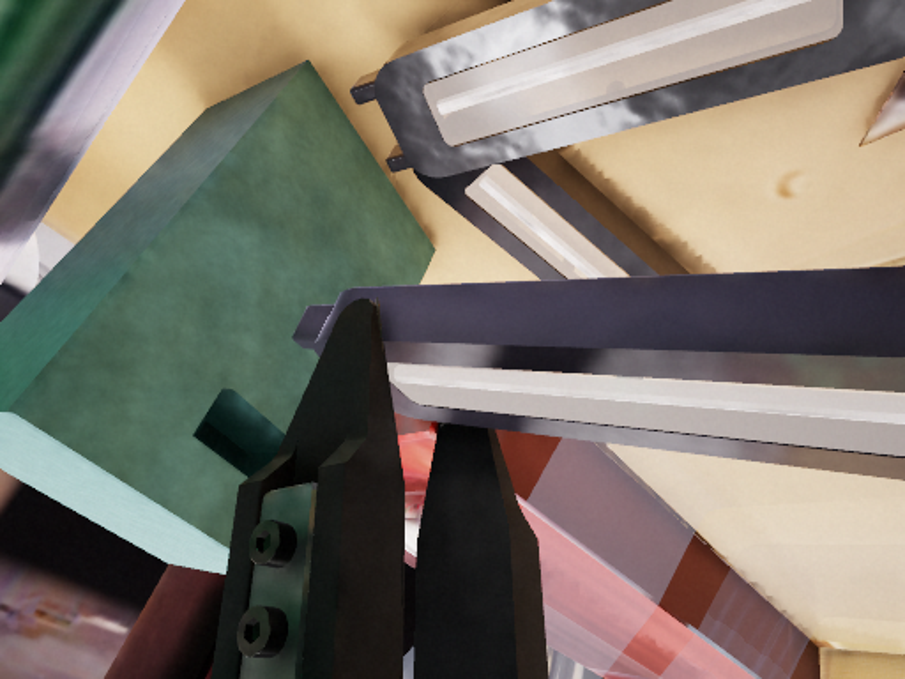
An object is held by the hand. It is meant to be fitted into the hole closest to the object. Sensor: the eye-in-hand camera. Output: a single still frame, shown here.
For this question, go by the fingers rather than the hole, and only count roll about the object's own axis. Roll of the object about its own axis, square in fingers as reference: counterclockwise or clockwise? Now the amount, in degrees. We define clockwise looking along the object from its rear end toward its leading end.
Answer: 8 degrees clockwise
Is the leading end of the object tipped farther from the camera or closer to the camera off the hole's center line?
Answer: farther
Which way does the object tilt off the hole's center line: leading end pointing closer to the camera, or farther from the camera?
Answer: farther
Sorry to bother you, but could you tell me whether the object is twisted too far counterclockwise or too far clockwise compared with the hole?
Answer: Counterclockwise
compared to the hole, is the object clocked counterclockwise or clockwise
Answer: counterclockwise
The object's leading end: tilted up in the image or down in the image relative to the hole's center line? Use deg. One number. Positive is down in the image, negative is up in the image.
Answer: -6
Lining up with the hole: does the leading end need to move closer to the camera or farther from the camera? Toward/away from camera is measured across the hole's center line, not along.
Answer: farther
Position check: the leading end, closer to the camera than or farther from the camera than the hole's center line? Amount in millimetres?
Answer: 3.1 mm closer
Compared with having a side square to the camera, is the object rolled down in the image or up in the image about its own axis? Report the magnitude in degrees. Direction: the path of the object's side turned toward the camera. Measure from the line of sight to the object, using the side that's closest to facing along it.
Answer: 30 degrees up
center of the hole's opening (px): [258, 447]
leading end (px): [335, 352]
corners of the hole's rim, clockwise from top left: [225, 383], [312, 457], [288, 507], [192, 435]
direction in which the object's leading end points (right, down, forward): [-0.81, -0.02, 0.59]
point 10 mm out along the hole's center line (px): [286, 448]
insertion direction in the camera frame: [-0.83, 0.09, 0.55]
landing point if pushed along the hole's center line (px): [245, 361]
